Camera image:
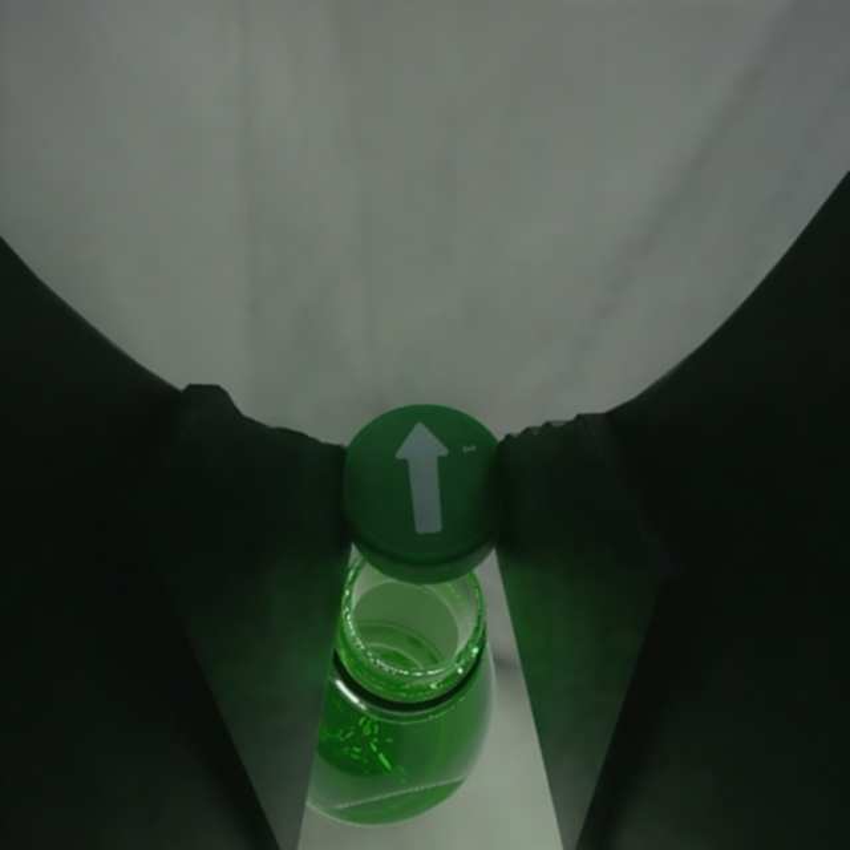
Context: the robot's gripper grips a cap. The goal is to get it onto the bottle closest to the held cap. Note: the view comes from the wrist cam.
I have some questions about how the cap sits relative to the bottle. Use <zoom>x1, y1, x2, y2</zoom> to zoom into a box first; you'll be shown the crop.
<zoom>180, 240, 690, 750</zoom>
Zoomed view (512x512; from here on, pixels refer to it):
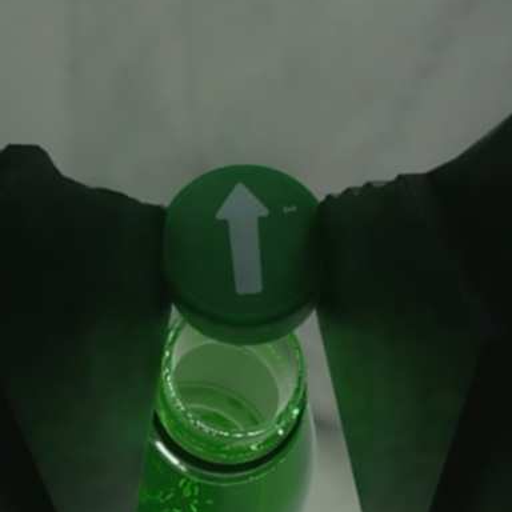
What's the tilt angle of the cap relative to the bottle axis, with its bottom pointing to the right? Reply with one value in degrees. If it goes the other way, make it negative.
+6
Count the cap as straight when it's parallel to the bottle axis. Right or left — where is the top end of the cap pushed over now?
It is pushed over to the left.
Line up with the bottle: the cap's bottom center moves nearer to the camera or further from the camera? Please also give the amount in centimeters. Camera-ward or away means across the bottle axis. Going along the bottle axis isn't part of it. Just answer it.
1.67 cm nearer
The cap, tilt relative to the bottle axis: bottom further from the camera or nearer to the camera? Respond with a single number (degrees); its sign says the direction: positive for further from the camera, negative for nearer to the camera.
+10
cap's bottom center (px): (245, 264)
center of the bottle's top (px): (235, 362)
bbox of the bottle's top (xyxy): [163, 296, 306, 439]
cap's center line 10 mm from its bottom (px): (244, 243)
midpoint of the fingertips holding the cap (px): (243, 199)
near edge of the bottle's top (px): (212, 436)
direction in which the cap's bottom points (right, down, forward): [0.01, 0.49, 0.87]
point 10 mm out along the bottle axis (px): (243, 340)
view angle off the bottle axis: 20 degrees
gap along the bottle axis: 0.36 cm
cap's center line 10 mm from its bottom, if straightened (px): (253, 236)
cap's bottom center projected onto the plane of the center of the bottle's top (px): (242, 273)
